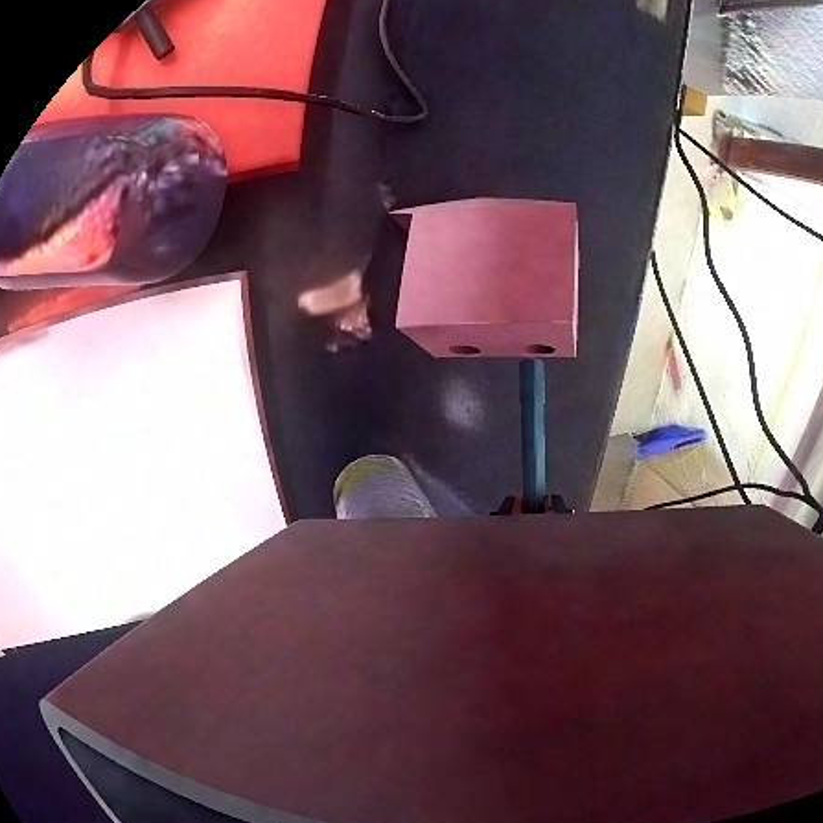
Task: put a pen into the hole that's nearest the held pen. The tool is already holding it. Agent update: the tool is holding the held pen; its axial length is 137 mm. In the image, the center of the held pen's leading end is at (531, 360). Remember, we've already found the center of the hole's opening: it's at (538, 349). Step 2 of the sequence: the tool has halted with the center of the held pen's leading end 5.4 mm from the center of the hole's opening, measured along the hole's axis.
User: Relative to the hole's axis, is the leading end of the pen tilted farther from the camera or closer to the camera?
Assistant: farther
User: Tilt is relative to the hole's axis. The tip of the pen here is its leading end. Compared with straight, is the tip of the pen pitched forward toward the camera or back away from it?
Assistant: The tip is pitched back away from the camera.
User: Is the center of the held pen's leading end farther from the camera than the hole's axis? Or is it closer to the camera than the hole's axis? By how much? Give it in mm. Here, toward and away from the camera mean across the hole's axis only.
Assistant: Can't tell exactly from this view: probably between 5.0 mm closer and 8.0 mm farther. I'd look again from closer, or from another side.
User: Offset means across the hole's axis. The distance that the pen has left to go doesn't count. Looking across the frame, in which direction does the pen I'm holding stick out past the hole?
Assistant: To the left.
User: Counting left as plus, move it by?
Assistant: -3.0 mm
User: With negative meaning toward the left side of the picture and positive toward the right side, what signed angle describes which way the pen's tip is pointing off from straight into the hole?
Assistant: -3°
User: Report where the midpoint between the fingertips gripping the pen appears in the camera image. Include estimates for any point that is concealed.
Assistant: (533, 513)
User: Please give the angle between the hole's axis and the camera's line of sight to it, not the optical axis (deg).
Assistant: 74
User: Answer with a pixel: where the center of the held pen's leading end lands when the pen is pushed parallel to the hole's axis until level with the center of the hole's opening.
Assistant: (531, 349)
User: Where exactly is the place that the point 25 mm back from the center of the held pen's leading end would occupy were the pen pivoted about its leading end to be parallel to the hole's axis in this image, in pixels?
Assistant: (528, 414)
